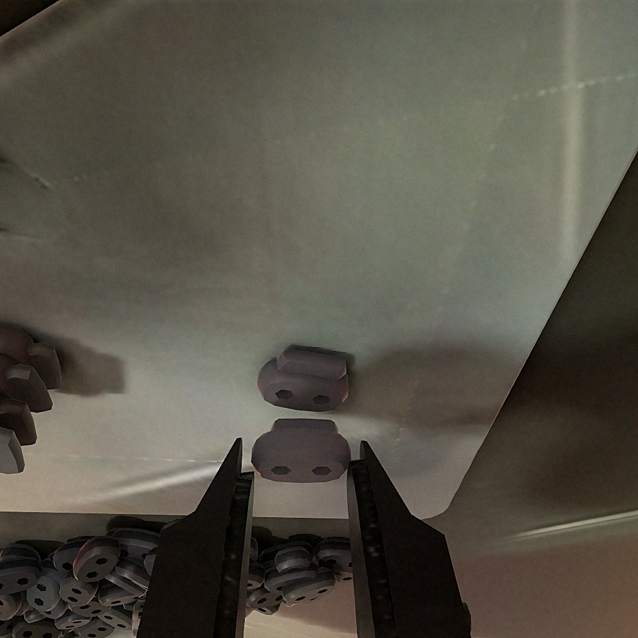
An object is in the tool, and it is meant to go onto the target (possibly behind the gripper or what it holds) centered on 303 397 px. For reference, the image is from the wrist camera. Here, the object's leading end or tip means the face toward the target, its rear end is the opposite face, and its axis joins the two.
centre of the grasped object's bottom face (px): (301,441)
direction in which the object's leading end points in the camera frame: [-0.01, -0.76, 0.65]
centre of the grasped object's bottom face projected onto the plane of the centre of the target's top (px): (302,401)
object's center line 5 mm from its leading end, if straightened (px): (301,461)

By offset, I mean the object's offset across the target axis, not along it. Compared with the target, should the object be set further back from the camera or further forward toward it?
Further forward

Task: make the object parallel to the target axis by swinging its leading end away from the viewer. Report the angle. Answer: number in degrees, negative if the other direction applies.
-1
